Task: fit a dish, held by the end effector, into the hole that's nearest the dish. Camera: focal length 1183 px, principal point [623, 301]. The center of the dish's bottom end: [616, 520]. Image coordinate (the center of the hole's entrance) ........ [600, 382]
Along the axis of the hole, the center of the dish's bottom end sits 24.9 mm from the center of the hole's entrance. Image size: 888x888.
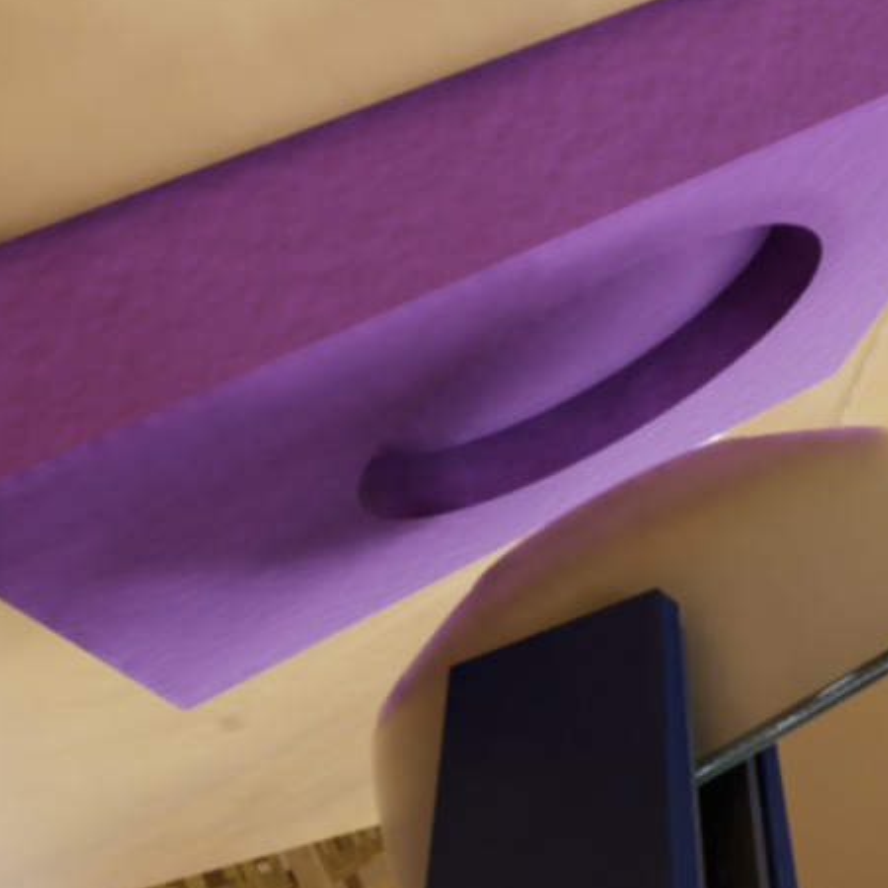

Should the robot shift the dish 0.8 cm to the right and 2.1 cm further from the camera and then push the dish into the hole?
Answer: Yes. It's already straight, so go ahead.
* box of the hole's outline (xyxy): [357, 224, 821, 519]
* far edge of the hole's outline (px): [627, 437]
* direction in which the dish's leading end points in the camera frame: [-0.47, -0.82, 0.33]
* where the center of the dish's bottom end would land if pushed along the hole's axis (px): [534, 374]
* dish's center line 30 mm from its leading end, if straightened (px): [727, 716]
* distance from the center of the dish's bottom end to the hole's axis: 2.3 cm
